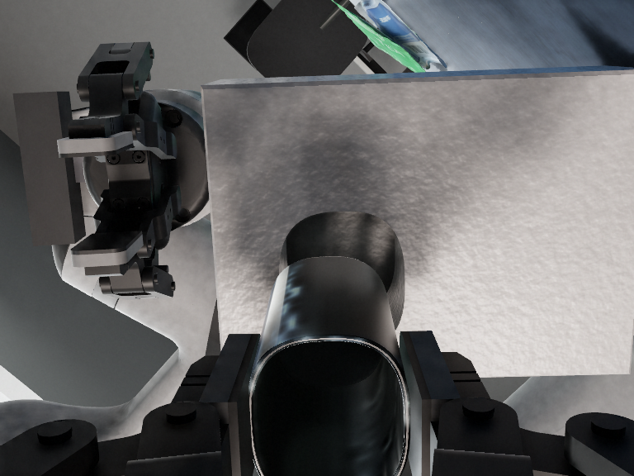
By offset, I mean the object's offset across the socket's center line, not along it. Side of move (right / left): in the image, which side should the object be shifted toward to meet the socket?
Right
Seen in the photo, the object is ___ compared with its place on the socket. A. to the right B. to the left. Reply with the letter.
B
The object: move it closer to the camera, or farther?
Closer
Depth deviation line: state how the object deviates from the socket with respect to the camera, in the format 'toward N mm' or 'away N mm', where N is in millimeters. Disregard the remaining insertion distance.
away 9.9 mm
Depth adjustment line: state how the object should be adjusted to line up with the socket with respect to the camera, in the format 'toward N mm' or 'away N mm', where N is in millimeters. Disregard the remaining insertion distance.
toward 9.9 mm
